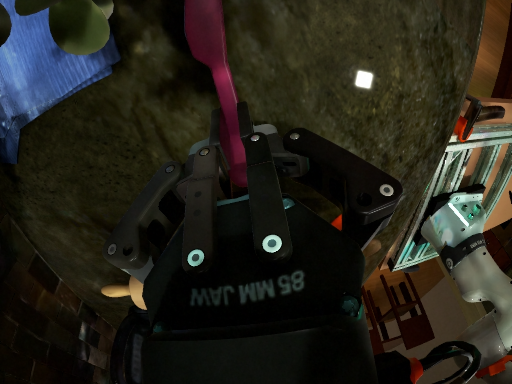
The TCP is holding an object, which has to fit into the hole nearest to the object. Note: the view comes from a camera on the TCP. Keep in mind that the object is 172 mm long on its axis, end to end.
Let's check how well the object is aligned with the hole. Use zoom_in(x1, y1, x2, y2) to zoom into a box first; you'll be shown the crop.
zoom_in(170, 70, 310, 210)
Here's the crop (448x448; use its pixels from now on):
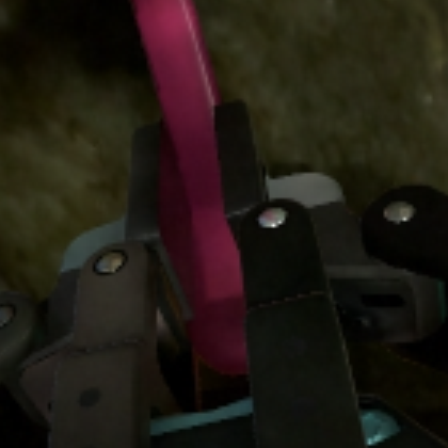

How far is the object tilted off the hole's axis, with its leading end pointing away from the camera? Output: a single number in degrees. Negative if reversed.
0.6

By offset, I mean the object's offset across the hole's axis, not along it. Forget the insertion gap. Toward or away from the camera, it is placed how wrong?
Too far away from the camera

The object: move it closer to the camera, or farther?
Closer

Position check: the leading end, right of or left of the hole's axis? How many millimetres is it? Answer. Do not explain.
9.8 mm right

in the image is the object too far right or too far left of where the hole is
too far right
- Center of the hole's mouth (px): (213, 403)
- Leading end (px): (246, 372)
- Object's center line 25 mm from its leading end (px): (226, 289)
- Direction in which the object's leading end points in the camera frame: [0.16, 0.74, 0.65]
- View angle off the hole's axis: 50.3 deg
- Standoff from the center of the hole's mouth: 3.6 mm
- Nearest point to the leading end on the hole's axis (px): (210, 392)
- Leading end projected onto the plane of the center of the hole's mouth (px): (248, 383)
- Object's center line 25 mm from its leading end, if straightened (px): (227, 288)
